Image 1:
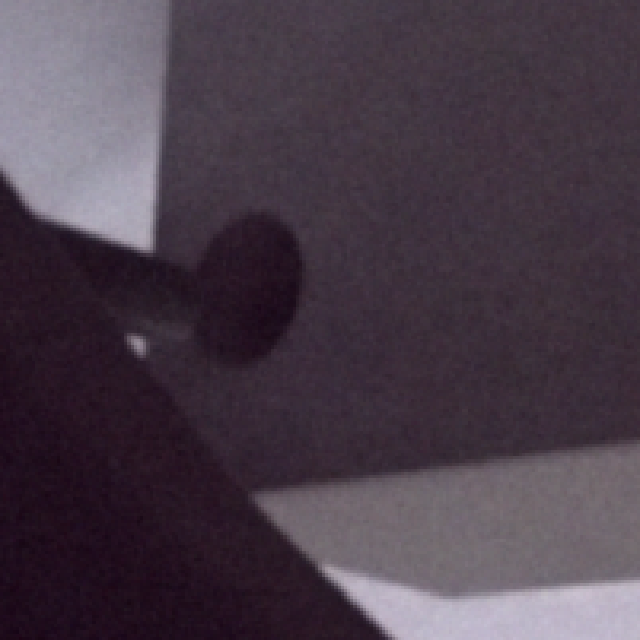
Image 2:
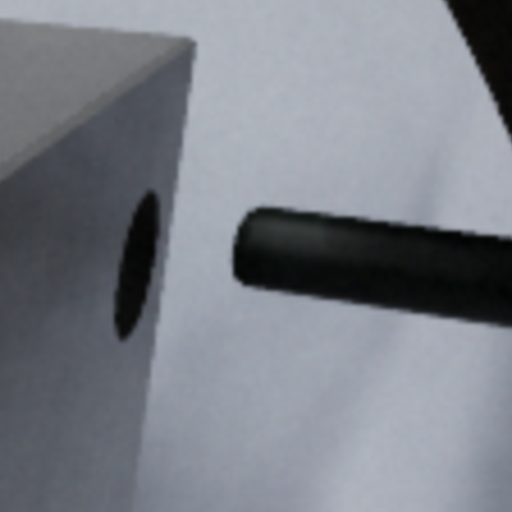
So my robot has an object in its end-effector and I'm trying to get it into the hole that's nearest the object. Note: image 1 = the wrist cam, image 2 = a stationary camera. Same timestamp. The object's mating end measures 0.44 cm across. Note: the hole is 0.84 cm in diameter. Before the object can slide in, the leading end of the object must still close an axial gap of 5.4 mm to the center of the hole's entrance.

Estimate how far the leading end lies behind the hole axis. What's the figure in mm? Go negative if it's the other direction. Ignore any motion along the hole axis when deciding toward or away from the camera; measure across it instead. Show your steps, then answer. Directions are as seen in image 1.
Image 1: leading end at [180, 307], hole at [245, 290]
Image 2: leading end at [237, 244], hole at [137, 266]
Let g be the gap along the axis, d the offset away from image 1's camera, and s the offset downward in image 1
s ≈ 1.9 mm
In image 1 it looks 2.9 mm out along the axis: 0.73 g + 0.68 d = 2.9
In image 2 it looks 4.9 mm out along the axis: 0.98 g + 0.21 d + 0.01 s = 4.9
Solving: g = 5.3 mm, d = -1.4 mm
=> -1.4
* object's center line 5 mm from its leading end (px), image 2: [333, 258]
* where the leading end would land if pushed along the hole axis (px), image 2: [138, 230]
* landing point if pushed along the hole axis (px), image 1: [253, 331]
